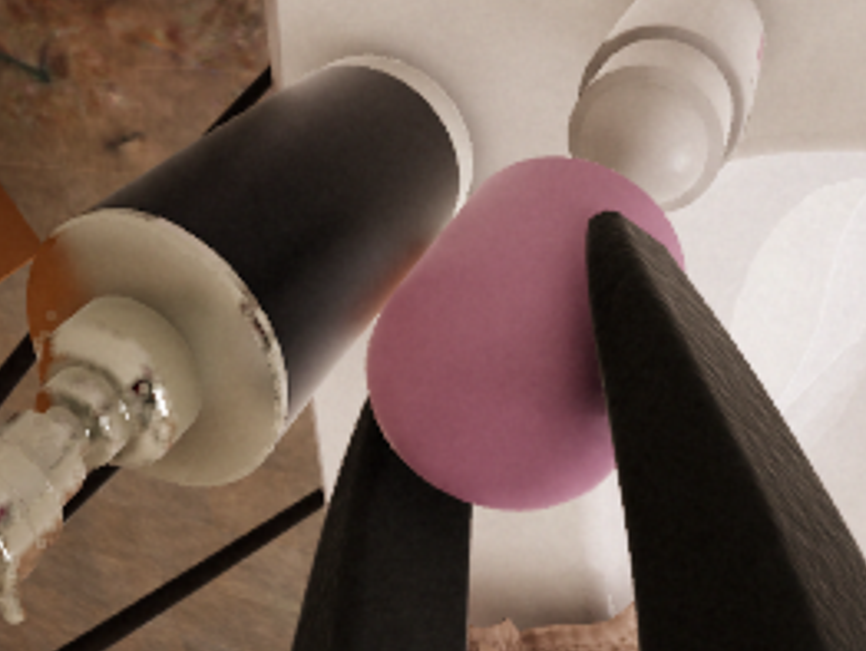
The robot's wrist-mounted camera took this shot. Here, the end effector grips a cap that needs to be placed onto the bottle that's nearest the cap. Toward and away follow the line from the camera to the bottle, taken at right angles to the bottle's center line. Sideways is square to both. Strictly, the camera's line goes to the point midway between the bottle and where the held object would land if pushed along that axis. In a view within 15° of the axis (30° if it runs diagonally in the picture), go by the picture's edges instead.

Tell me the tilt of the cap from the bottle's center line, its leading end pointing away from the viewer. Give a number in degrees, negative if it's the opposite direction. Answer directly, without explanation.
-5
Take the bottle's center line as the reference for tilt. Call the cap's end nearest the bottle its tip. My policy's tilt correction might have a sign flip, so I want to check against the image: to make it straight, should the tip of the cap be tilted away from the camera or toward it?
The tip should be tilted away from the camera.
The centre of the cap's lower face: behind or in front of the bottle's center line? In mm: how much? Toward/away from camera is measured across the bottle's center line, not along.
Behind, 7.2 mm
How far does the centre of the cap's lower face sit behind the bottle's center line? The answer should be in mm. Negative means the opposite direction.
7.2
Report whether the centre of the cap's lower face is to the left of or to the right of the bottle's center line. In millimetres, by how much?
Left, 2.3 mm
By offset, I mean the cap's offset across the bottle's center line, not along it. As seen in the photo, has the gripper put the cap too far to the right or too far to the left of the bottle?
It has put it too far to the left.
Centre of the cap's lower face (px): (568, 266)
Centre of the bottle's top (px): (635, 161)
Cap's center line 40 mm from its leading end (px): (480, 423)
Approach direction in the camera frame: [0.20, -0.42, 0.88]
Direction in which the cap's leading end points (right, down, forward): [0.25, -0.47, 0.84]
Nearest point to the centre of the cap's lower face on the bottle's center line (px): (600, 235)
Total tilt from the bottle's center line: 5°
